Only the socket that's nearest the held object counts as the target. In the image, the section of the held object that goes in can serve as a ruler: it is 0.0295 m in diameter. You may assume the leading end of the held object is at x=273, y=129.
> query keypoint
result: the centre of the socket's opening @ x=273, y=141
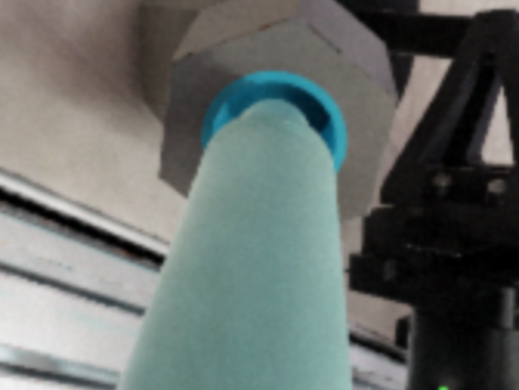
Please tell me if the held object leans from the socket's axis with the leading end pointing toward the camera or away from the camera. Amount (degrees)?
Away, 1°
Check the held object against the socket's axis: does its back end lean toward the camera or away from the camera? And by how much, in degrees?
Toward, 1°
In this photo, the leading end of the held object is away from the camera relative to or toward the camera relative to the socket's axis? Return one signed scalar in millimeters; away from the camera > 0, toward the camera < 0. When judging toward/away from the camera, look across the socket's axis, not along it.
-3.8
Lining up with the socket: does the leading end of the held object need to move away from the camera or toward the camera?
Away
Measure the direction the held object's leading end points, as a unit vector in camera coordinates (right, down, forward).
[0.08, -0.44, 0.89]
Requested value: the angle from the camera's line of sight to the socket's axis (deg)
23°
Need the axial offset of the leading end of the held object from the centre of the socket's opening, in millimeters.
1.8 mm
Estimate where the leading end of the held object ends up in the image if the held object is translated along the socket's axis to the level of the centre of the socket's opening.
x=274, y=127
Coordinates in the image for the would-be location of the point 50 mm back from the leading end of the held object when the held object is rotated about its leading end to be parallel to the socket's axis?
x=258, y=226
